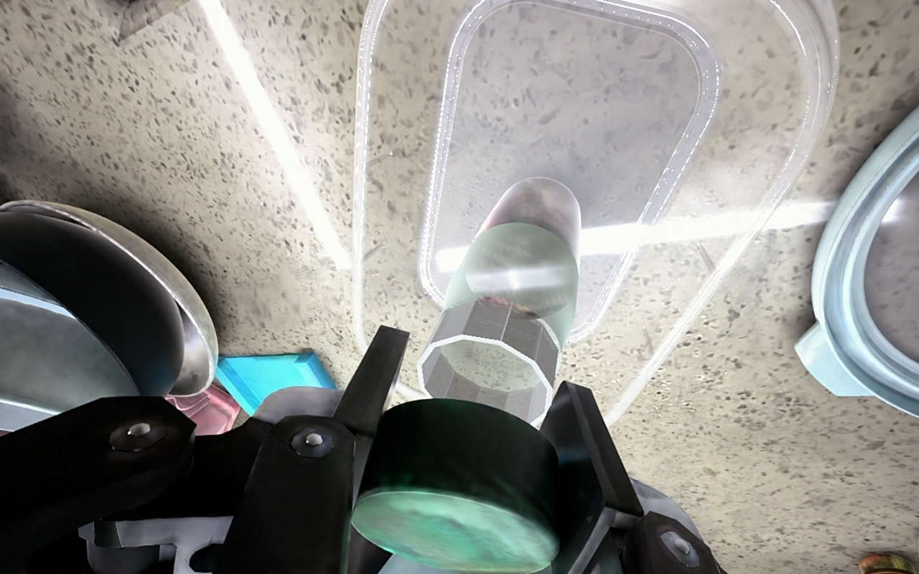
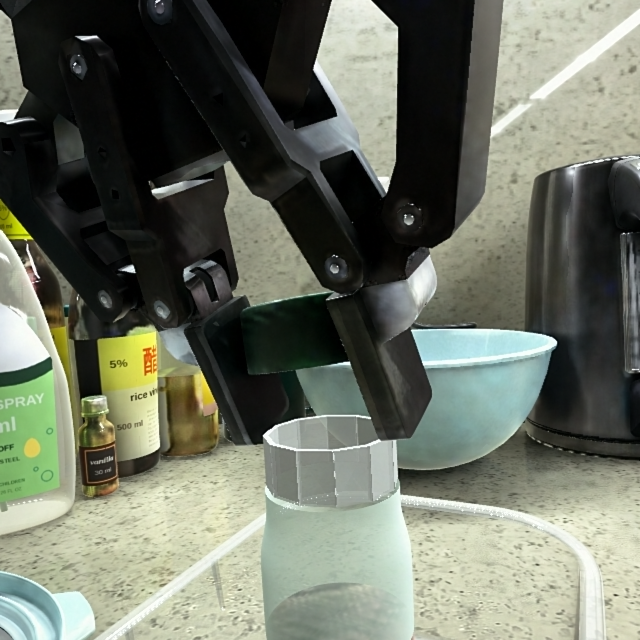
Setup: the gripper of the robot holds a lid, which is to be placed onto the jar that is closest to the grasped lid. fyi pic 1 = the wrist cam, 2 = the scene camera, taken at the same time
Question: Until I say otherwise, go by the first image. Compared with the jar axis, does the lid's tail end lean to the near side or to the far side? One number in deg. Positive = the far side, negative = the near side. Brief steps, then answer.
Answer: If it were straight, the lid would be seen about 59° from end-on
It's seen about 63° from end-on
Its tail end leans 63 - 59 = 4° to the far side, so its leading end points to the near side
Final answer: 4

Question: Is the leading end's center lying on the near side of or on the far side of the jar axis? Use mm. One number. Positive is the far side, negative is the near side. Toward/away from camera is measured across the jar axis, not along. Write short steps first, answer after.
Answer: The first image: leading end at [462, 453], jar at [482, 388]
The second image: leading end at [324, 363], jar at [329, 431]
Let g be the gap along the axis, d the offset away from the first image's camera, and s the offset to the right in the first image
s ≈ 0.2 mm
In the first image it looks 14.5 mm out along the axis: 0.78 g + 0.63 d = 14.5
In the second image it looks 18.1 mm out along the axis: 0.96 g + 0.24 d + 0.11 s = 18.1
Solving: g = 18.9 mm, d = -0.4 mm
Final answer: -0.4

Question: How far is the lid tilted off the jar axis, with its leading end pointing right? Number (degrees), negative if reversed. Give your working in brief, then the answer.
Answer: Leading end at [462, 453]
10 mm back along its center line: [455, 500]
If it were straight, that would be at [449, 496]
The difference has a component of 6.9 px right
At about 5.01 px/mm, that's 6.9 / 5.01 = 1.4 mm
Its tail end leans asin(1.4 / 10) = 8° that way, so its leading end points left
Final answer: -8
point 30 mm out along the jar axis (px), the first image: [446, 502]
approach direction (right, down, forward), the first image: [0.28, -0.56, 0.78]
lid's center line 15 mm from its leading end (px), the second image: [315, 308]
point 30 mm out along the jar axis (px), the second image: [323, 322]
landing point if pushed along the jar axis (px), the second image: [328, 431]
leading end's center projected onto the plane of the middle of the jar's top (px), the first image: [483, 388]
